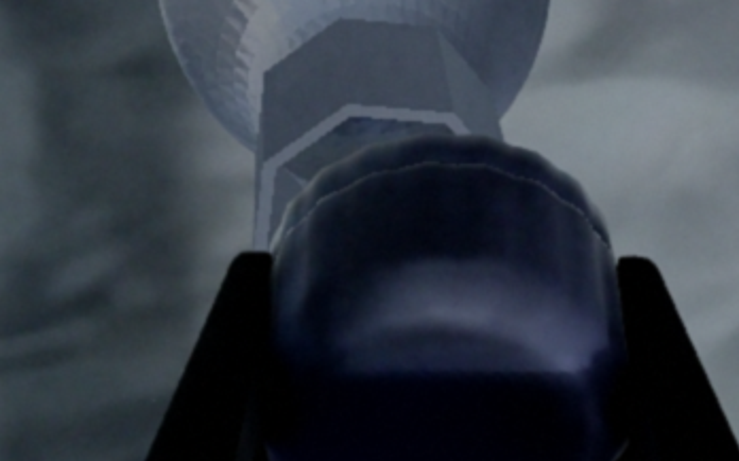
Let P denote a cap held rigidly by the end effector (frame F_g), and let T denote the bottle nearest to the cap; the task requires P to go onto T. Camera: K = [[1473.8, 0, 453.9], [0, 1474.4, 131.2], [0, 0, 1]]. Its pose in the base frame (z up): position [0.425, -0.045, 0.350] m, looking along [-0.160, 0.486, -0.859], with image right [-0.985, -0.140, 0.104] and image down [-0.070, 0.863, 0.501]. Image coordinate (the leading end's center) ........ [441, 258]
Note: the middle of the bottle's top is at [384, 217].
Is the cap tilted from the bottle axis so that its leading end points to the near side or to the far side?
Near side
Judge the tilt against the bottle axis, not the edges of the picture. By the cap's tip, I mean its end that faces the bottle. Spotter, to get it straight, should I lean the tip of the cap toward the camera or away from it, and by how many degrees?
Away from the camera, 4.8°
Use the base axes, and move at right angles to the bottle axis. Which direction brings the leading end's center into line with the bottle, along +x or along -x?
+x
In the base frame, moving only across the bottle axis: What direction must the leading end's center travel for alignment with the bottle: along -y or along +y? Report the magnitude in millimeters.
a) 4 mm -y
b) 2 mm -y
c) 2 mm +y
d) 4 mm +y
d
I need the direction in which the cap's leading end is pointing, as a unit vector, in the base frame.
[-0.07, -0.10, -0.99]
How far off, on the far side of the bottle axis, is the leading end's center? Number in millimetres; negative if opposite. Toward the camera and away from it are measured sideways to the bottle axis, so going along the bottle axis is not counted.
-2
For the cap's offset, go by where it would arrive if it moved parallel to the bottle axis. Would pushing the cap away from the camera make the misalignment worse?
No
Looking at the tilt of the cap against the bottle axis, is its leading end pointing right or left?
Right
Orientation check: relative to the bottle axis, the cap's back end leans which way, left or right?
Left
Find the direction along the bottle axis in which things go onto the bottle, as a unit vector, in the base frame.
[0.00, 0.00, -1.00]
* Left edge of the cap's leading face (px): [278, 272]
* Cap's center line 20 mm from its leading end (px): [445, 402]
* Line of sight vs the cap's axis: 40.5°
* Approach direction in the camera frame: [-0.10, -0.50, 0.86]
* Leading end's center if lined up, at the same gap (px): [391, 285]
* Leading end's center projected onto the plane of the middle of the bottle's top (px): [430, 192]
